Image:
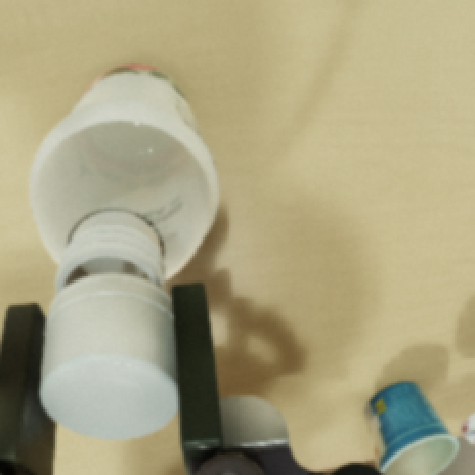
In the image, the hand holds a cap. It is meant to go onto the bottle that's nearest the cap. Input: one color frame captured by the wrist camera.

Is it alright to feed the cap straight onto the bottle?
Not yet. Swing the cap's tail end 6° closer to the camera, pivoting on its leading end. Shift the cap 2.2 mm left and 6.8 mm closer to the camera. Then guide it straight on.
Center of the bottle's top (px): [109, 297]
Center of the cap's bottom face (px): [115, 326]
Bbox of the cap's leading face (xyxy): [47, 271, 183, 370]
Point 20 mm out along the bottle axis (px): [101, 354]
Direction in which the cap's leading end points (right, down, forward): [0.01, -0.67, 0.74]
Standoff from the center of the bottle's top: 2.1 mm
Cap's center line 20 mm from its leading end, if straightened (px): [109, 386]
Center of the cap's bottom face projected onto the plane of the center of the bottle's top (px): [115, 320]
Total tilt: 6°
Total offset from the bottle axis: 7.1 mm
